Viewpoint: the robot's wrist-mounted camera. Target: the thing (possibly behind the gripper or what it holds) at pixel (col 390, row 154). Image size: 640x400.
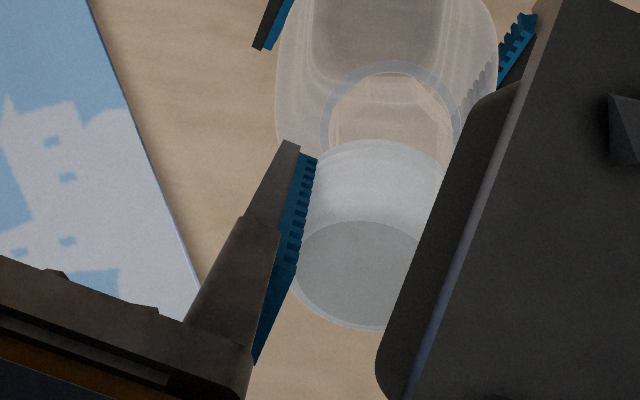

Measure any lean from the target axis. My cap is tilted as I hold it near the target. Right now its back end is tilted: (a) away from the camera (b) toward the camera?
a

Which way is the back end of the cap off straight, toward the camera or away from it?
Away from the camera, by 17°.

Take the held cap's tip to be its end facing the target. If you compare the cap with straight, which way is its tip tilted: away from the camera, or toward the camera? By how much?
Toward the camera, 17 degrees

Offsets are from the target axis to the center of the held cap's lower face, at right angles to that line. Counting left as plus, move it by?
-3 mm

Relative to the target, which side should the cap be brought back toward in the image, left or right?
Right

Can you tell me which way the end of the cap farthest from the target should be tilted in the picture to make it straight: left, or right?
Right

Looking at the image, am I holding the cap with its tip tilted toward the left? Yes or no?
No

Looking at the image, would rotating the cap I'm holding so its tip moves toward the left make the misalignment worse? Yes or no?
No

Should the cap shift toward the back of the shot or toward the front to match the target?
Toward the front
